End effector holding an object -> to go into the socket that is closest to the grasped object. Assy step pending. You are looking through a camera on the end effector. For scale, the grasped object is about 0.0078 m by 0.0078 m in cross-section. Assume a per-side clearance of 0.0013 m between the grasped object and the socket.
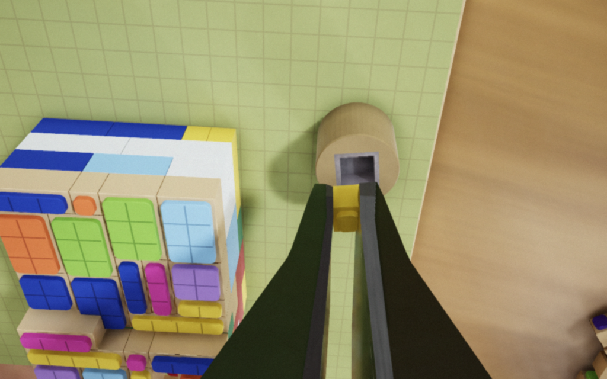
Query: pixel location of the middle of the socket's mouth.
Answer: (357, 171)

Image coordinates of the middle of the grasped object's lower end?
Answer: (347, 197)

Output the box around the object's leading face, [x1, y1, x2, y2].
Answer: [331, 184, 362, 209]

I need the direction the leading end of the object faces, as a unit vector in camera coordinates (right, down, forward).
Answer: [0.06, -0.58, 0.81]

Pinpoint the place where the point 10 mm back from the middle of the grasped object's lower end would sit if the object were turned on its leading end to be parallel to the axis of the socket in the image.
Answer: (347, 220)

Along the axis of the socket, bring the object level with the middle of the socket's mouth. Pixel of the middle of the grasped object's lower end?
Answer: (346, 161)

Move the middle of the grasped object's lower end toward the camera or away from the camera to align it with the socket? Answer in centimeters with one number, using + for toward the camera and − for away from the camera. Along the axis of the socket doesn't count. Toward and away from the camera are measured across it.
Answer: -0.37

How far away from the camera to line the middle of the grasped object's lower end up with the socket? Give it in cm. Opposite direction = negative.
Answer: 0.37

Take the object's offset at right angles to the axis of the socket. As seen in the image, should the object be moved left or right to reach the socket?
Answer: Right

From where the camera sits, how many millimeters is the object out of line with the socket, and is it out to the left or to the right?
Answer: 3.0 mm, to the left

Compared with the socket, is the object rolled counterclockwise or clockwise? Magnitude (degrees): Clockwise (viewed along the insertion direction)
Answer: Counterclockwise, 1 degree

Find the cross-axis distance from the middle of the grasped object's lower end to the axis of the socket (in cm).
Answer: 0.48 cm
